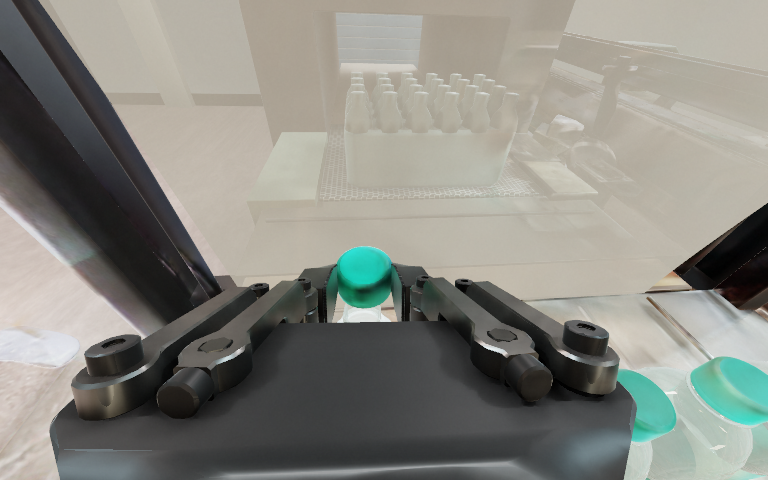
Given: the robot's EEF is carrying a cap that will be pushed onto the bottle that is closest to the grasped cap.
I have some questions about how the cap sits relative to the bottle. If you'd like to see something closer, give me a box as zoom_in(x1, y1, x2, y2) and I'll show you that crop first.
zoom_in(290, 210, 420, 340)
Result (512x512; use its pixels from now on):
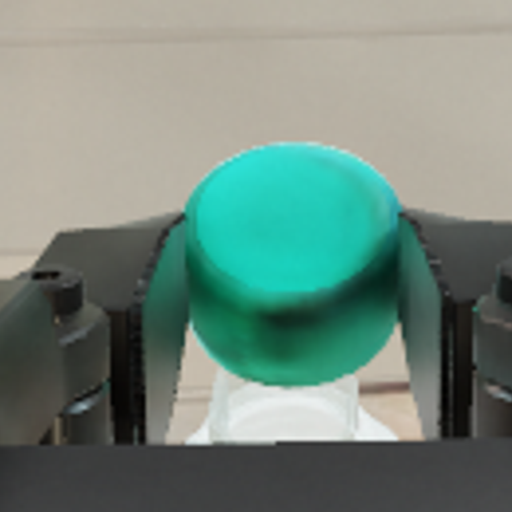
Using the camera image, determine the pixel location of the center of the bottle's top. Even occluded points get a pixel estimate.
(284, 400)
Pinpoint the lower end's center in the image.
(294, 297)
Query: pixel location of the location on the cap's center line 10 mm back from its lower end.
(293, 252)
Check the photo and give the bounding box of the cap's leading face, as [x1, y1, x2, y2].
[186, 217, 400, 389]
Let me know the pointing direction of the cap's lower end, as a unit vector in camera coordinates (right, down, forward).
[-0.04, 0.73, 0.68]
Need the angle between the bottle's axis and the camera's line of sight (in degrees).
34
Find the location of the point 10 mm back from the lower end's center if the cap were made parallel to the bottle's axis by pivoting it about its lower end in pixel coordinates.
(293, 250)
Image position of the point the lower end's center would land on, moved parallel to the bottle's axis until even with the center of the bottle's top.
(297, 414)
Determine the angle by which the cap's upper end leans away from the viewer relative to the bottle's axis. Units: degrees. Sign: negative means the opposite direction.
-2
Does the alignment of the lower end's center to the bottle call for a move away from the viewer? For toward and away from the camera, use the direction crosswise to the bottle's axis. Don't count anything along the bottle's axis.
Yes
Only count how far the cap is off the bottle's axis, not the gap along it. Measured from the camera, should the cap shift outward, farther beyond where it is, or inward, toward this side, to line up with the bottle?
Outward
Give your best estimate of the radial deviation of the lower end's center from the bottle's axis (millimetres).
3
